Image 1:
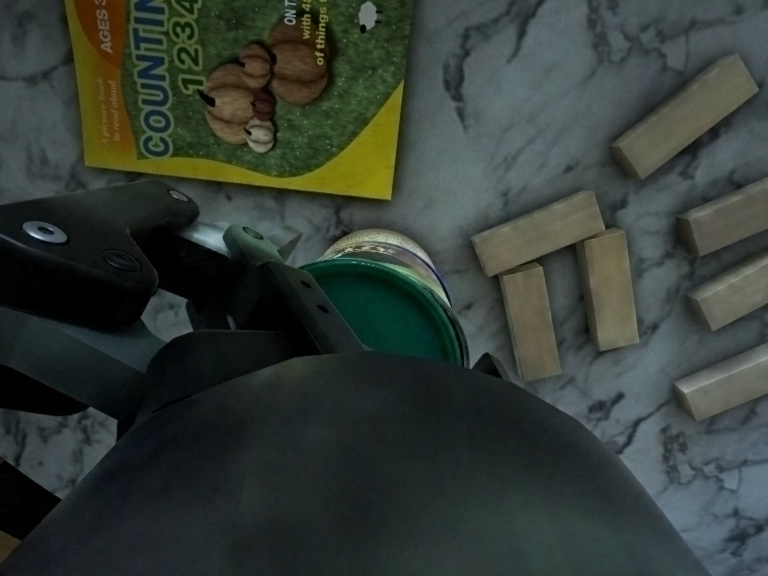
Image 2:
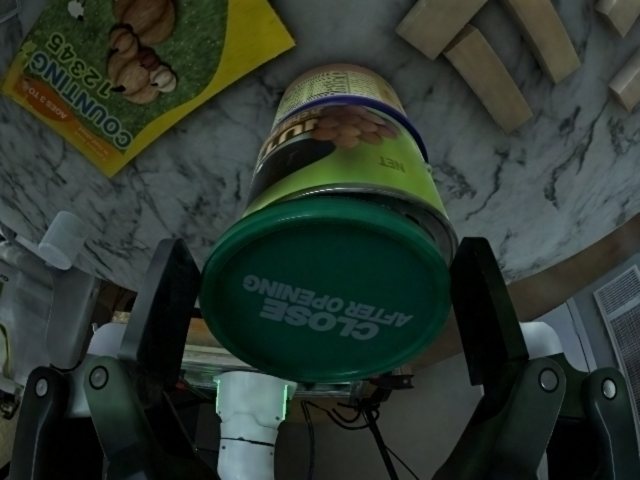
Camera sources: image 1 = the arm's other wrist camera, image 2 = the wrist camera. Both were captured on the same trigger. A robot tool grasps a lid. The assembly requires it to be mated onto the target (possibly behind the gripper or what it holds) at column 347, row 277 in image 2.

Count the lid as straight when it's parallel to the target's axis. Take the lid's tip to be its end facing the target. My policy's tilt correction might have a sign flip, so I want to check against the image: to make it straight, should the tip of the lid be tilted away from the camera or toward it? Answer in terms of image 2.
The tip should be tilted toward the camera.

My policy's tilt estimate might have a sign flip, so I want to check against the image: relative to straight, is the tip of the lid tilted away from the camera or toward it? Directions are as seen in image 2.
The tip is tilted away from the camera.

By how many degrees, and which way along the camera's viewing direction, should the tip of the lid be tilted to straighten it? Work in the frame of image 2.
13° toward the camera

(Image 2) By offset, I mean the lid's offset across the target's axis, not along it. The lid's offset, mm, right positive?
-7.8 mm

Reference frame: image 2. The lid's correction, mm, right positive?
7.8 mm
